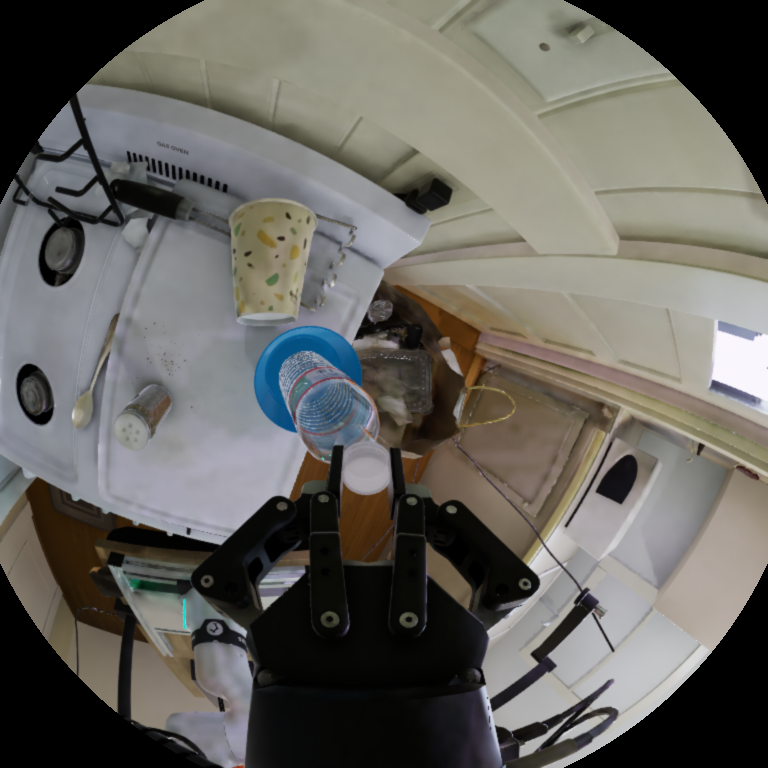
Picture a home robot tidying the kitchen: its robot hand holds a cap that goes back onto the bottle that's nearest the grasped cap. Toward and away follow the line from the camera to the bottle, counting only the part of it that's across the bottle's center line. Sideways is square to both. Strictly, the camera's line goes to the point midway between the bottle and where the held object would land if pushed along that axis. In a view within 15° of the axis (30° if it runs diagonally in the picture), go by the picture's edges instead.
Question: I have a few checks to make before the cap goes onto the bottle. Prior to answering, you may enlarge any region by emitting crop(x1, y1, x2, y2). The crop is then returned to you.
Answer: crop(290, 410, 390, 510)
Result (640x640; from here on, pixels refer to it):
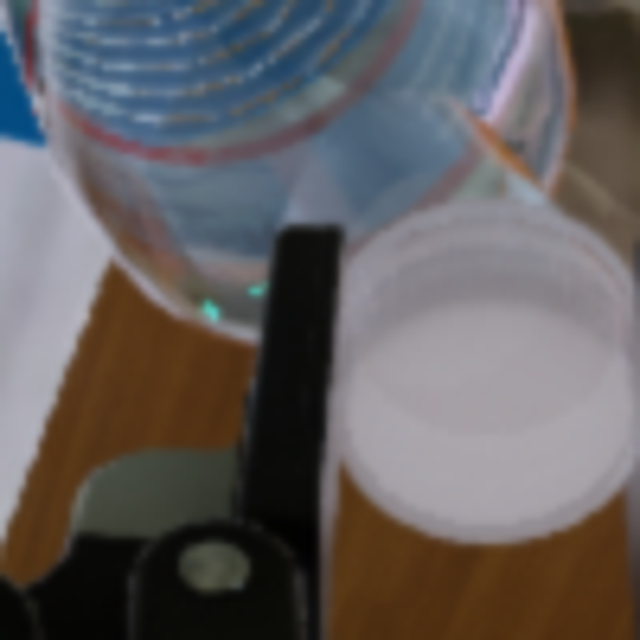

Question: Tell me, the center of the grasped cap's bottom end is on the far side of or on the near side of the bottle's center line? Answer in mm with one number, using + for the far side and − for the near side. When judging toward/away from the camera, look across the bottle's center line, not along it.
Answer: 0.6

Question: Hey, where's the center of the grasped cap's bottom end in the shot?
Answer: [487, 332]

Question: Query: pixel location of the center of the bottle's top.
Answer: [451, 278]

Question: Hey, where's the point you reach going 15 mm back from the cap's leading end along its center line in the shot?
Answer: [489, 430]

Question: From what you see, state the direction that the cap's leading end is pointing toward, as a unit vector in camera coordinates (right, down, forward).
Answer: [-0.07, -0.32, 0.95]

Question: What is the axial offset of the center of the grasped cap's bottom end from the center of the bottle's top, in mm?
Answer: 9.1 mm

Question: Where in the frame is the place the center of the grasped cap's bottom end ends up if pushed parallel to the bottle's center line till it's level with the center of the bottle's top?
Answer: [452, 284]

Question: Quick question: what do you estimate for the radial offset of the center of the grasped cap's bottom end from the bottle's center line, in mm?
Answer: 0.7 mm
